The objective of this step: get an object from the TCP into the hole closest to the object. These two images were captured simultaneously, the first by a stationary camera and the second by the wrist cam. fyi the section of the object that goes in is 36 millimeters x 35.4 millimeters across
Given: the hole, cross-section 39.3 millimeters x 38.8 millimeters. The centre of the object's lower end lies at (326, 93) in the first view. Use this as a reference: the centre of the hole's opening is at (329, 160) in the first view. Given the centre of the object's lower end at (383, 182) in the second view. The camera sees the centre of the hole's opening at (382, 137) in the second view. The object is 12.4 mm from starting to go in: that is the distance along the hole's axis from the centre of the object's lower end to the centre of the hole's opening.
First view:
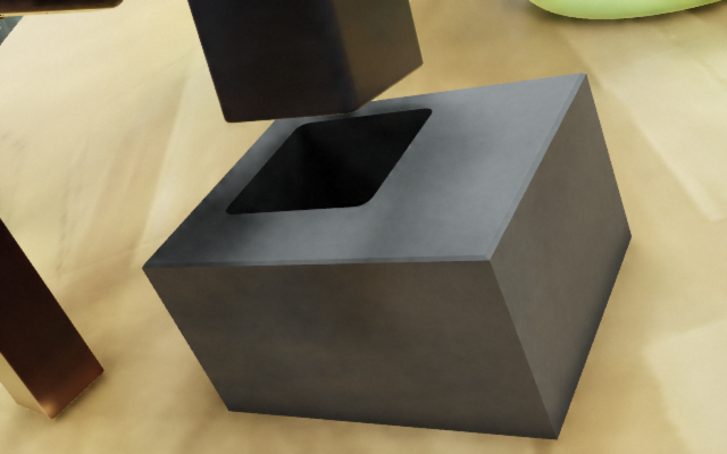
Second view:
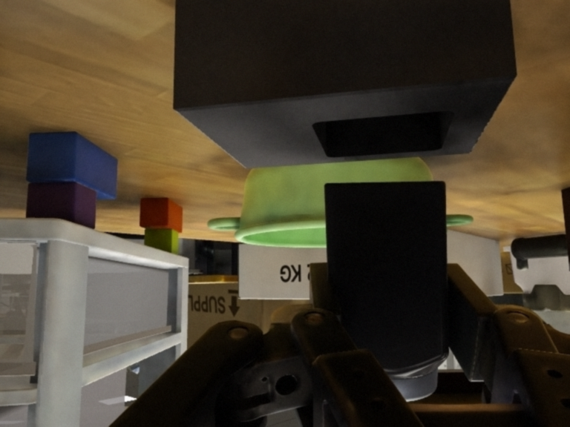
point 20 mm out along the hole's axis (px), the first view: (295, 84)
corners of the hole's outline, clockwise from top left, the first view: (299, 123), (436, 106), (366, 206), (220, 215)
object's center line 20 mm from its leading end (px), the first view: (304, 6)
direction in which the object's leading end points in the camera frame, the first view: [0.23, 0.91, 0.36]
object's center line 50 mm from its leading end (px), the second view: (384, 331)
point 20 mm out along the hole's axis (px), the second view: (384, 200)
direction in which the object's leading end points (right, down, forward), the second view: [-0.02, -1.00, -0.06]
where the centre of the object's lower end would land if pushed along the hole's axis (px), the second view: (382, 145)
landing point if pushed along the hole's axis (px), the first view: (346, 139)
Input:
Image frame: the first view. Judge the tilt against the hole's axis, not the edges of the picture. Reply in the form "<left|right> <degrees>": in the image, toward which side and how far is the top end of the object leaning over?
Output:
right 9
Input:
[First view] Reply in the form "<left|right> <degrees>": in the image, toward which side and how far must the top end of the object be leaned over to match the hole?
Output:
left 9
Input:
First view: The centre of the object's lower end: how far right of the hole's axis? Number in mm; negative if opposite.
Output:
+5.5
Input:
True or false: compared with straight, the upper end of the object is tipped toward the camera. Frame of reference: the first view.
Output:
False
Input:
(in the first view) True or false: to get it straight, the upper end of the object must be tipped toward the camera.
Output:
True
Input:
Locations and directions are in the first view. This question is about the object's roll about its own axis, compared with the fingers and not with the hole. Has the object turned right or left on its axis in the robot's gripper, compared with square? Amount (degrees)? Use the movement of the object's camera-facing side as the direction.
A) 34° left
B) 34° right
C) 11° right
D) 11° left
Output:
C
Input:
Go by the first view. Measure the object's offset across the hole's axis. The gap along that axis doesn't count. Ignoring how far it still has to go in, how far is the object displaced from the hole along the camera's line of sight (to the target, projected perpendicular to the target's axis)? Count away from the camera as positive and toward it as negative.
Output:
+6.8 mm
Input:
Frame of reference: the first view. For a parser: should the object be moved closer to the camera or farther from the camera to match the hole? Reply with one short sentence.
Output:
It should be moved closer to the camera.
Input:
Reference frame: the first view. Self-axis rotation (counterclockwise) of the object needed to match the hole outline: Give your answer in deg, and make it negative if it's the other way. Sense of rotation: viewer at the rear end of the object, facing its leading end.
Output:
0
